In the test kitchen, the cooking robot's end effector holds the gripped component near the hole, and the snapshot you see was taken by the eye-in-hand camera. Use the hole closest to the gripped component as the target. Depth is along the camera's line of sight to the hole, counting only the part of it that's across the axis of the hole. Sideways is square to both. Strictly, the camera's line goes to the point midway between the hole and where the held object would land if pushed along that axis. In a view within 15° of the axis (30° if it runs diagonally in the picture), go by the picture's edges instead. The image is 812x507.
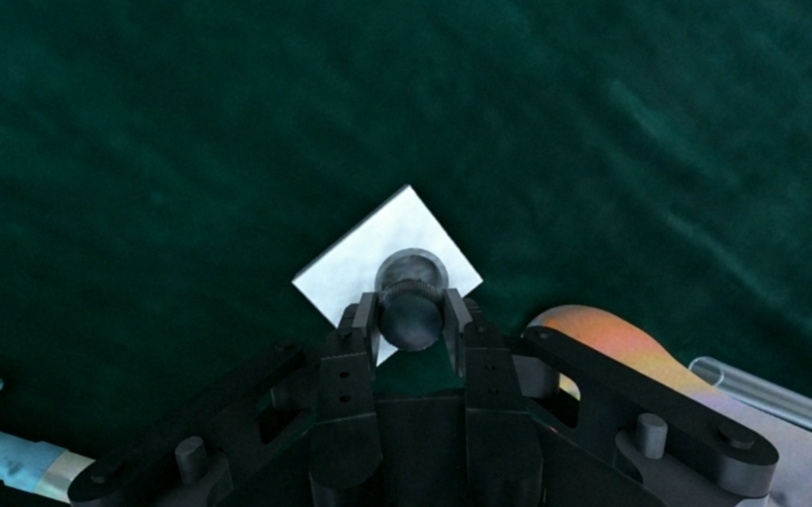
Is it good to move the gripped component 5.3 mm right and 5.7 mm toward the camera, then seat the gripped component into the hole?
No. Swing the gripped component's back end 8° right and 2° toward the camera, pivoting on its leading end. Then make that move, and slide it straight in.

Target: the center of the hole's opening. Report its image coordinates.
(412, 284)

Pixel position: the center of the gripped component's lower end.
(410, 306)

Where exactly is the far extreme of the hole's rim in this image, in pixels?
(424, 310)

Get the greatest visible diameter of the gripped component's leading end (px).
63

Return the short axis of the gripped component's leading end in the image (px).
56

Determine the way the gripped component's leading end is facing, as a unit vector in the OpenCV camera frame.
[-0.02, -0.32, 0.95]

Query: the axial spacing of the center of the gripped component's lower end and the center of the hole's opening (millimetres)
9.8

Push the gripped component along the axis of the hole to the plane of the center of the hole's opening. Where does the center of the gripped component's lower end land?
(407, 298)

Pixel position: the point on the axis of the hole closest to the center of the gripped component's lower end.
(415, 291)
